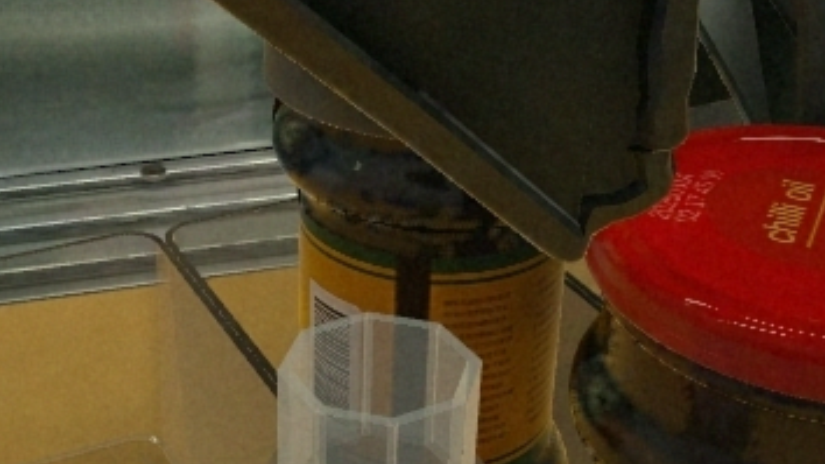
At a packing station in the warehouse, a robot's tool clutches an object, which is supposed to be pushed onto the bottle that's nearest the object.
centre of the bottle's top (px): [380, 365]
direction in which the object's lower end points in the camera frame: [-0.09, 0.89, 0.45]
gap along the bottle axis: 31 mm
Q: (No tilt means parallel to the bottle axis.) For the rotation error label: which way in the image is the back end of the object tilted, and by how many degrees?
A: Right, 4.0°
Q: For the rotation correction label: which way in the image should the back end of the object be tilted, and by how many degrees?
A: Left, 4.0°
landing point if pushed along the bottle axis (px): [397, 365]
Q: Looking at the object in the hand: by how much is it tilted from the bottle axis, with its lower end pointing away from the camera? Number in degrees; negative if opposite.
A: -1.3
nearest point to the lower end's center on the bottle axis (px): [389, 85]
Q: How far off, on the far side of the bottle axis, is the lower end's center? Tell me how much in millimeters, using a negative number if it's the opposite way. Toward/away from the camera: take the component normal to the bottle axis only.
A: 0
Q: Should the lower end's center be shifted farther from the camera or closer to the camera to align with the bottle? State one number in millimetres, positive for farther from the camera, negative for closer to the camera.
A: 0
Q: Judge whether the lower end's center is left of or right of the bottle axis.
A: right
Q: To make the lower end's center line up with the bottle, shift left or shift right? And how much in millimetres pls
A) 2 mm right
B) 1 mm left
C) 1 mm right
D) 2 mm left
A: D
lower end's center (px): [407, 85]
